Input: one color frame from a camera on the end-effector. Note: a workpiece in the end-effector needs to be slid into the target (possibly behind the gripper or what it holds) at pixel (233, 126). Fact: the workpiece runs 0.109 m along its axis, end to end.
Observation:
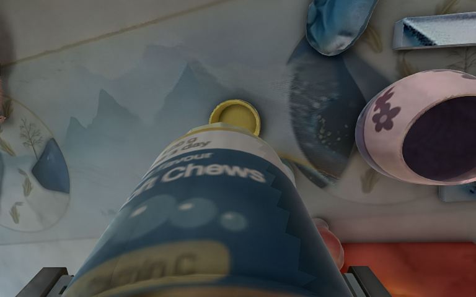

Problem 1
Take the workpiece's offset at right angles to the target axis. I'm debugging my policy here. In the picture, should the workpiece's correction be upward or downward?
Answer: Downward
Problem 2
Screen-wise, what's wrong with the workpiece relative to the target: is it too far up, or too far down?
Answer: It's too far up on the screen.
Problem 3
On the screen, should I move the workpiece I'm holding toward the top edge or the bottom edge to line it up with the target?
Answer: bottom
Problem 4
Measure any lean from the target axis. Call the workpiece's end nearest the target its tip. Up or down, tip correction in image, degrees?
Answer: Down 6°
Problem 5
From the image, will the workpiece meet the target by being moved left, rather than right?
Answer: Yes
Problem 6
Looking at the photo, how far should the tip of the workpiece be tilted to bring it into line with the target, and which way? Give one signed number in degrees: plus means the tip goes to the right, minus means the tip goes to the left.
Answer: 13°
